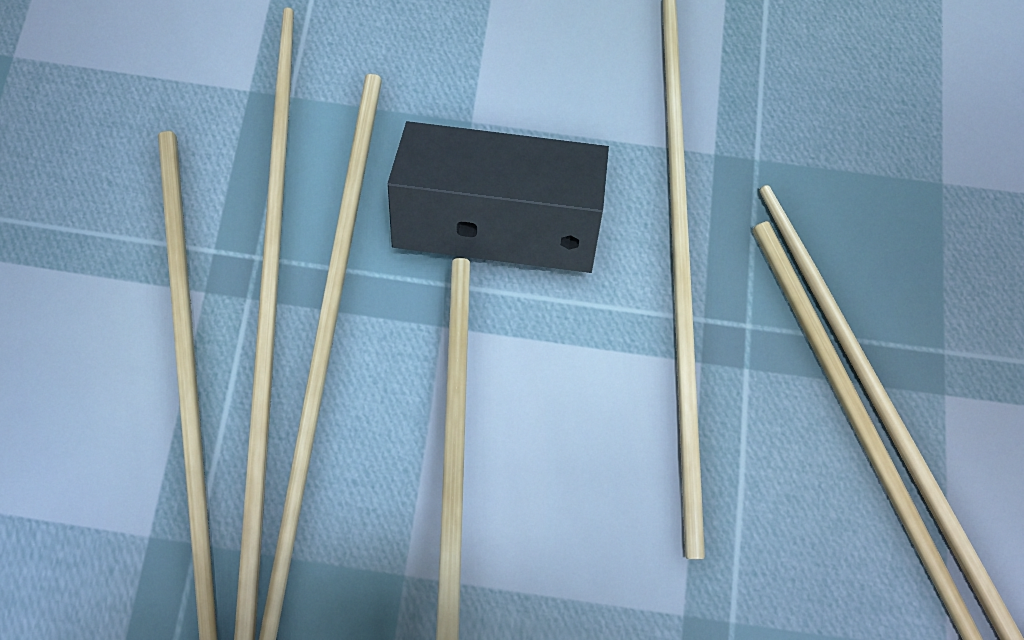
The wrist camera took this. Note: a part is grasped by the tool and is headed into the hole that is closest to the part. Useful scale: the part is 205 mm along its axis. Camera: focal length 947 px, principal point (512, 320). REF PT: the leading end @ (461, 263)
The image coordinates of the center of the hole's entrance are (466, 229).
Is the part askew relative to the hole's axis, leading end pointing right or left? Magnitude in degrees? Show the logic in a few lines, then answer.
Leading end at (461, 263)
50 mm back along its center line: (455, 408)
If it were straight, that would be at (430, 407)
The difference has a component of 25.1 px right
At about 3.94 px/mm, that's 25.1 / 3.94 = 6.4 mm
Its tail end leans asin(6.4 / 50) = 7° that way, so its leading end points left
=> Left, 7°
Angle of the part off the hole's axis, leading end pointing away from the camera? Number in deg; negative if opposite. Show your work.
If it were straight, the part would be seen about 48° from end-on
It's seen about 47° from end-on
Its tail end leans 48 - 47 = 1° toward the camera, so its leading end points away from the camera
=> 1
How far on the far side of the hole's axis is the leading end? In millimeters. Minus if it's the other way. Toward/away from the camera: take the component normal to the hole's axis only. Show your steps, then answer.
Leading end at (461, 263), hole at (466, 229)
Gap along the axis ≈ 7.6 mm
Pushed straight in, it lands at (465, 244)
Its miss has a component of 15.0 px away from the camera
Scale that way ≈ 2.37 px/mm
Offset = 15.0 / 2.37 = 6.3 mm
=> 6.3
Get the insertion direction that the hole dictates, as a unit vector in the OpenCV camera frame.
[0.12, -0.77, 0.63]
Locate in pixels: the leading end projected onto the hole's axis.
(462, 248)
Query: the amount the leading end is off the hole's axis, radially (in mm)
6.3 mm
